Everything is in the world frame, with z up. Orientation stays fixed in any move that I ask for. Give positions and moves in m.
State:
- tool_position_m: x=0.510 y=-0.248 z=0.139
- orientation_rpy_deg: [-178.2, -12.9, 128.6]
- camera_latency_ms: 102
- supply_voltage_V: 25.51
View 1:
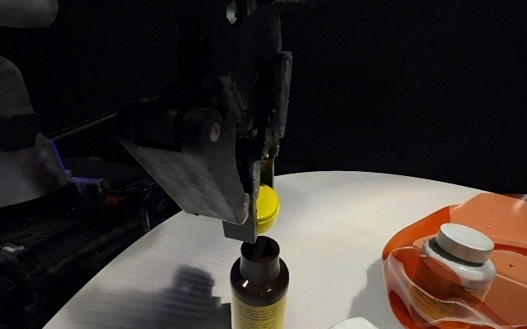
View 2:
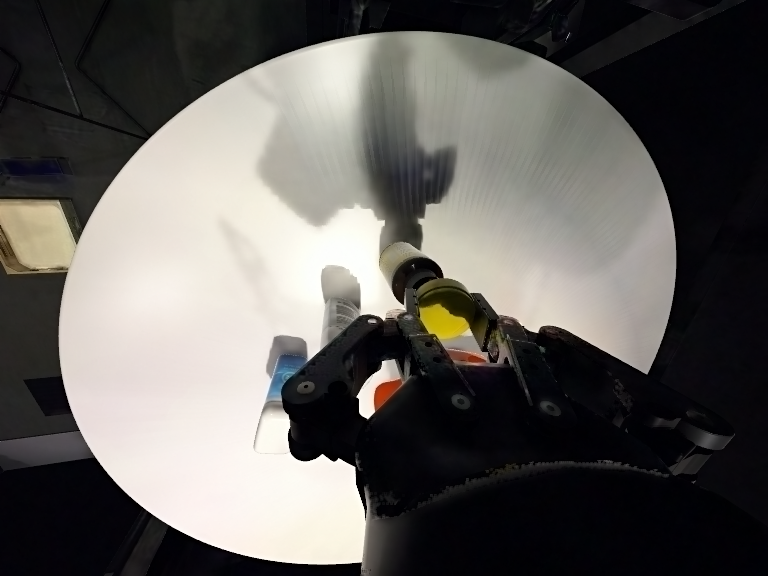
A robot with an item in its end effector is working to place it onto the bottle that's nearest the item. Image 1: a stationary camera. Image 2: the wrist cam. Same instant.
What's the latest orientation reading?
[-178.2, -12.9, 128.6]
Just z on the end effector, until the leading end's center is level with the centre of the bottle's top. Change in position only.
x=0.000 y=0.000 z=-0.034
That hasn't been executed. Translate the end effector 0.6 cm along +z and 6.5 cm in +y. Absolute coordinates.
x=0.510 y=-0.183 z=0.145
